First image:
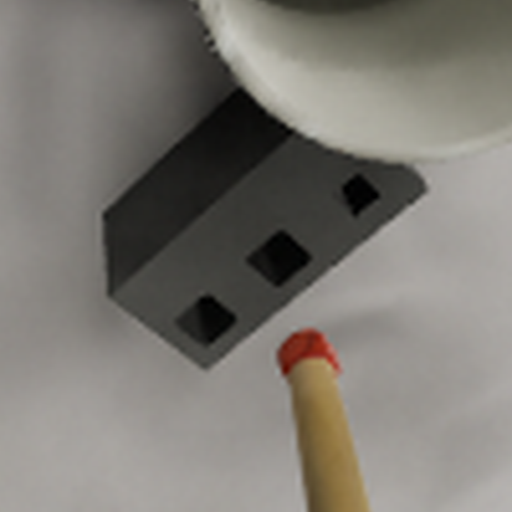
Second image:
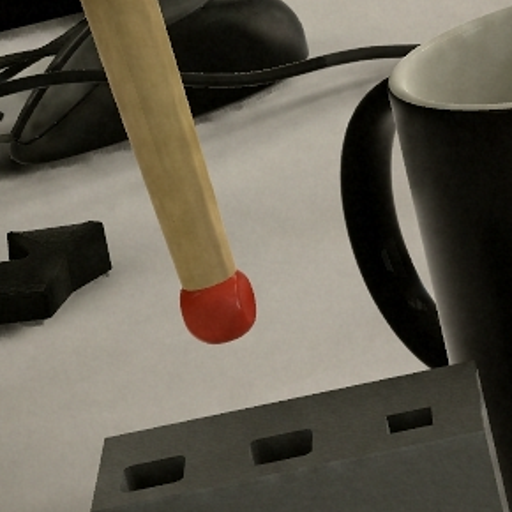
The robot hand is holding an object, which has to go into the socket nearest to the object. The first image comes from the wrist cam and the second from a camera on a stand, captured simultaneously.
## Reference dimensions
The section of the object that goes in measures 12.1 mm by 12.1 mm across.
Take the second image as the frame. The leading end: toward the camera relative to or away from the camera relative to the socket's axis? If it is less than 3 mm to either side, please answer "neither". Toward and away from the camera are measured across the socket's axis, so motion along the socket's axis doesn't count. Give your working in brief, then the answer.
The second image: leading end at [228, 335], socket at [280, 447]
The first image: leading end at [305, 344], socket at [279, 259]
Let g be the gap along the axis, d the offset away from the second image's camera, and s the offset to the right in the second image
s ≈ -4.4 mm
In the second image it looks 23.1 mm out along the axis: 0.92 g + 0.39 d = 23.1
In the first image it looks 21.3 mm out along the axis: 0.53 g - 0.7 d - 0.47 s = 21.3
Solving: g = 27.8 mm, d = -6.4 mm
Answer: Toward
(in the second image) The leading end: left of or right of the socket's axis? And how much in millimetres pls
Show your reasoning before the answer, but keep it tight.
Leading end at [228, 335], socket at [280, 447]
Gap along the axis ≈ 27.8 mm
Pushed straight in, it lands at [262, 465]
Its miss has a component of 22.3 px left
Scale that way ≈ 5.12 px/mm
Offset = 22.3 / 5.12 = 4.4 mm
Answer: Left, 4.4 mm
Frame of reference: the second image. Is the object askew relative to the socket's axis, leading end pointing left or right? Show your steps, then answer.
Leading end at [228, 335]
50 mm back along its center line: [149, 92]
If it were straight, that would be at [164, 89]
The difference has a component of 15.2 px left
At about 5.42 px/mm, that's 15.2 / 5.42 = 2.8 mm
Its tail end leans asin(2.8 / 50) = 3° that way, so its leading end points right
Answer: Right
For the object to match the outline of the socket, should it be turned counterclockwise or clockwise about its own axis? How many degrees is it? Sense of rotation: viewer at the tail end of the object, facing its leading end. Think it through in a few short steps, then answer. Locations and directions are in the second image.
Across its leading end, its midline runs from [200, 341] to [256, 330]
Matched to the socket, that would run from [199, 343] to [257, 327]
So it's rolled about 11° clockwise
Answer: Counterclockwise, 11°
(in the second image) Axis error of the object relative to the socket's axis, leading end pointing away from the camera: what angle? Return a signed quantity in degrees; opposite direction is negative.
-1
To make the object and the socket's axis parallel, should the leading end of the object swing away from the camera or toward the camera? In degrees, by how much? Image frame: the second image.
Away, 1°
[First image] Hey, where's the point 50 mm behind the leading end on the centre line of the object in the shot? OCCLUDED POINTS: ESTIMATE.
[335, 494]
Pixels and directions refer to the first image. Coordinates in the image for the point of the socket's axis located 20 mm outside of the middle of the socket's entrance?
[292, 301]
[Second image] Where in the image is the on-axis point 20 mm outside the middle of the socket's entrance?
[256, 355]
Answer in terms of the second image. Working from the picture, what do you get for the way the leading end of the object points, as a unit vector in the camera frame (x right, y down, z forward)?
[0.29, 0.90, 0.33]
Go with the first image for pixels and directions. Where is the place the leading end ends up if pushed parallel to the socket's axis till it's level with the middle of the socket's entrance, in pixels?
[286, 283]
